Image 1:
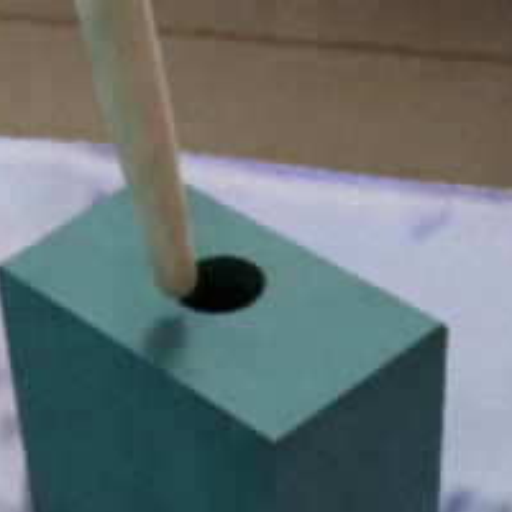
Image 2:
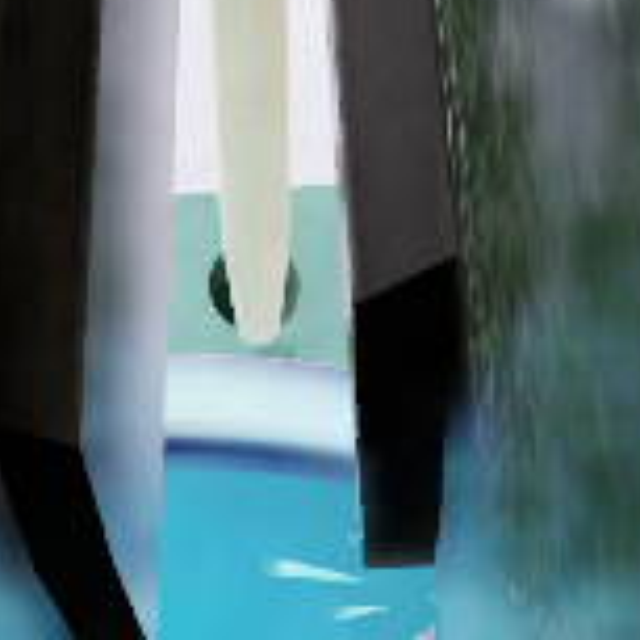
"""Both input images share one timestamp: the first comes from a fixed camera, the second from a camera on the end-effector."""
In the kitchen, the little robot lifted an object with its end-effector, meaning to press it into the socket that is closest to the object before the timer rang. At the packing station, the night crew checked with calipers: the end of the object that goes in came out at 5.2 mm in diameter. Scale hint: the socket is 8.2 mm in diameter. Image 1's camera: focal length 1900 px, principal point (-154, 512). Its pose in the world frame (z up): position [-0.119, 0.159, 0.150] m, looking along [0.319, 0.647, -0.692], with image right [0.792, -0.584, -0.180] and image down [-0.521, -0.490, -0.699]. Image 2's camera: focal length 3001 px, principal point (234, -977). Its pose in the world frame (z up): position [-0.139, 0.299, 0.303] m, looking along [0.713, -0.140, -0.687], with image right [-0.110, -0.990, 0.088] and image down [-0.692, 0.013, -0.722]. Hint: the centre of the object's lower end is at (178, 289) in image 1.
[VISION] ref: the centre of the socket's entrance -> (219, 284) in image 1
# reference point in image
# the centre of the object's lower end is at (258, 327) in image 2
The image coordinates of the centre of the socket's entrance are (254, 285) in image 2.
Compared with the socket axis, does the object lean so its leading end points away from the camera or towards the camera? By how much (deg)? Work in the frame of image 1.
Towards, 3°
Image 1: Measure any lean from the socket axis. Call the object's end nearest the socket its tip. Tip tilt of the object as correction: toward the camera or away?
As correction, the tip should be tilted 3° away from the camera.
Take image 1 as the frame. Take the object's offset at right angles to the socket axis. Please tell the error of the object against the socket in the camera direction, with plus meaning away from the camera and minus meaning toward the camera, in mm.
-3 mm
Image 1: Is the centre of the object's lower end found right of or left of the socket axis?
Left
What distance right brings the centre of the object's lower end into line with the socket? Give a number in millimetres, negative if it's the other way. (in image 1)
4
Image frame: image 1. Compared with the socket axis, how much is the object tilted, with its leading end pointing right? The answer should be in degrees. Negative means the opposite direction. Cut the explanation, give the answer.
7
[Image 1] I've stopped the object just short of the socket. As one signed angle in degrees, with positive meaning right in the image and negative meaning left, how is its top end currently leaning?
-7°
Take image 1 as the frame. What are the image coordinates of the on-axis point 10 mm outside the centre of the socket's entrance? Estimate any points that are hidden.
(214, 194)
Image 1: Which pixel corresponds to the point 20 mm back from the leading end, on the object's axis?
(134, 97)
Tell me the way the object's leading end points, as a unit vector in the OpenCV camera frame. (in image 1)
[0.29, 0.72, 0.63]
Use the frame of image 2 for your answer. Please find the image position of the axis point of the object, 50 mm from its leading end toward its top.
(251, 91)
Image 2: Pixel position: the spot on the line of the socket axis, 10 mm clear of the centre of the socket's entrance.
(265, 235)
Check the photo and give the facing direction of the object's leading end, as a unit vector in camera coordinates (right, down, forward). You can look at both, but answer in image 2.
[0.02, 0.67, 0.74]
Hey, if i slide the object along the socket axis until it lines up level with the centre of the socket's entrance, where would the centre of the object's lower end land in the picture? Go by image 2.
(256, 337)
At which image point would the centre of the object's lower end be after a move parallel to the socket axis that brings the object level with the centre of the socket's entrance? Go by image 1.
(179, 307)
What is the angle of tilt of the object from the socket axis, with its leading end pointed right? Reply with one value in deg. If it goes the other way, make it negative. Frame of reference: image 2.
5
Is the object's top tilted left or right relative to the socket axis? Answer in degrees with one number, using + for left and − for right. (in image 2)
5
